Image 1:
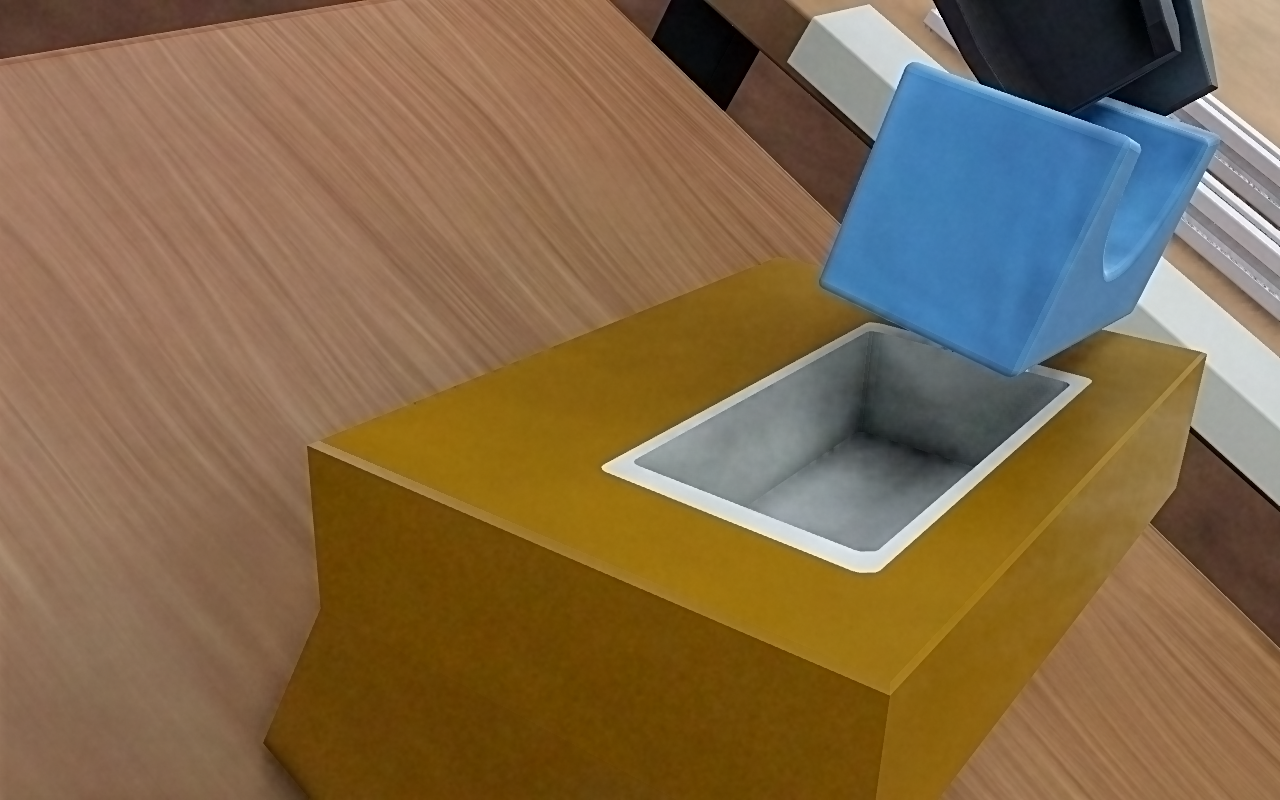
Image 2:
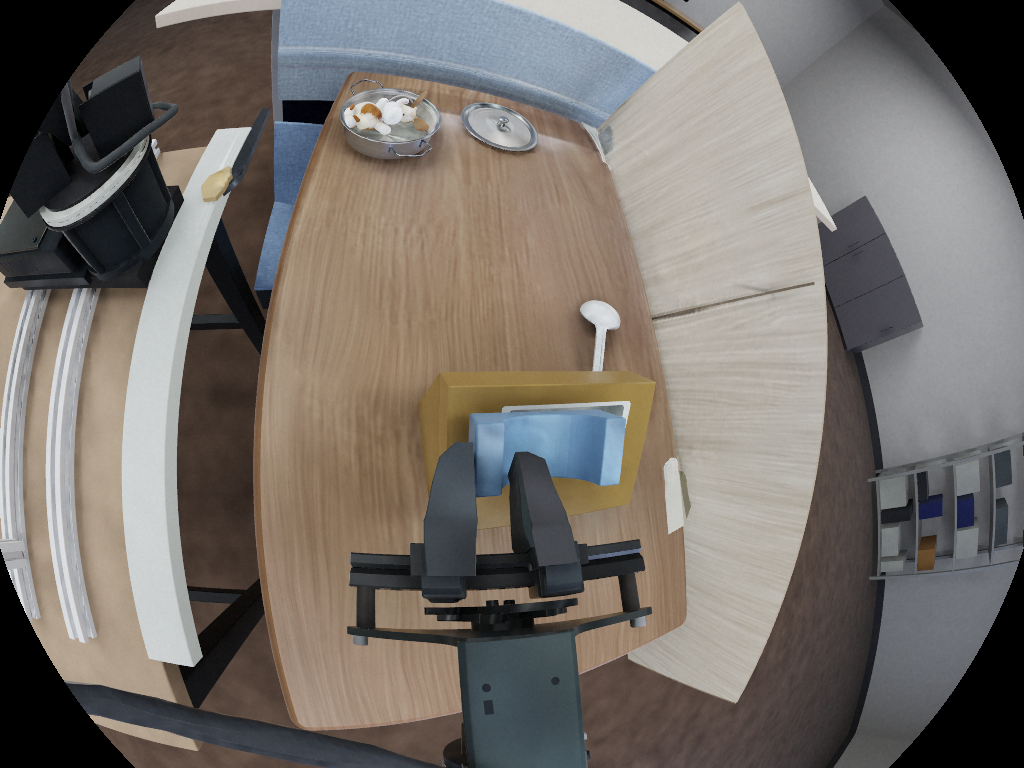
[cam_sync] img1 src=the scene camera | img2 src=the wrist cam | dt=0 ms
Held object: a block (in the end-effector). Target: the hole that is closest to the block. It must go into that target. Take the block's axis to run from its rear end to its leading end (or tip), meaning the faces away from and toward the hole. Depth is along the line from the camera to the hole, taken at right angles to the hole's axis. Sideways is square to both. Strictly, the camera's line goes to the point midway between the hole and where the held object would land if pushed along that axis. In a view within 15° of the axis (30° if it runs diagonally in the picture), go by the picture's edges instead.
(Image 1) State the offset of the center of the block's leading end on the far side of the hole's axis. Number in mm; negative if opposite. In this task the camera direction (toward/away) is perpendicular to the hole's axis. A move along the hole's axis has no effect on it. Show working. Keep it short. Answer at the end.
Image 1: leading end at (988, 303), hole at (870, 419)
Image 2: leading end at (534, 441), hole at (566, 438)
Let g be the gap along the axis, d the offset away from image 1's camera, and s the offset to the right in image 1
s ≈ 14.1 mm
In image 1 it looks 19.1 mm out along the axis: 0.92 g + 0.39 d - 0.02 s = 19.1
In image 2 it looks 11.3 mm across the axis (down is positive): 0.88 d - 0.47 s = 11.3
Solving: g = 12.4 mm, d = 20.4 mm
=> +20.4

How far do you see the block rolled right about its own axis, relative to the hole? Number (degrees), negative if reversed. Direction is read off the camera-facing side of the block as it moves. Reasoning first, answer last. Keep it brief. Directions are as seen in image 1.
Across its leading end, its midline runs from (902, 265) to (1082, 343)
Matched to the hole, that would run from (902, 265) to (1081, 344)
So it's rolled about 1° right
=> +1

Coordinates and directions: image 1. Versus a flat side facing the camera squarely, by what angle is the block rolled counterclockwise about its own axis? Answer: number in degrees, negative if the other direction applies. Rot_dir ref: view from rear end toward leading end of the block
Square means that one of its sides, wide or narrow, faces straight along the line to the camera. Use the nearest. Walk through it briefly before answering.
Across its leading end, its midline runs from (902, 265) to (1082, 343)
Square to the camera, that would run from (895, 268) to (1085, 338)
So it's rolled about 15° clockwise
=> -15

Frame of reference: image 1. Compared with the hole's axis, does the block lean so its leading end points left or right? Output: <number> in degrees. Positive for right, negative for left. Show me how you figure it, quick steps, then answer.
Leading end at (988, 303)
30 mm back along its center line: (1071, 104)
If it were straight, that would be at (1020, 96)
The difference has a component of 52.0 px right
At about 7.56 px/mm, that's 52.0 / 7.56 = 6.9 mm
Its rear end leans asin(6.9 / 30) = 13° that way, so its leading end points left
=> -13
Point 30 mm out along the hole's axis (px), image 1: (895, 208)
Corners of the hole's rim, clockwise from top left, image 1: (624, 465), (869, 330), (1074, 381), (871, 555)
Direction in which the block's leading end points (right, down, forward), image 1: [-0.26, 0.88, 0.39]
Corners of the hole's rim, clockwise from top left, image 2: (507, 410), (624, 404), (613, 460), (502, 473)
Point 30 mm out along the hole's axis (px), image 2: (595, 464)
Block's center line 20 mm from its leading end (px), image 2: (547, 453)
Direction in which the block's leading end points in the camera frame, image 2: [-0.21, -0.09, 0.97]
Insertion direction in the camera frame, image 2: [-0.32, -0.28, 0.90]
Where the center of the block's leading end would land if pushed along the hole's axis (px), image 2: (525, 431)
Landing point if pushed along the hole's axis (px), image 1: (976, 381)
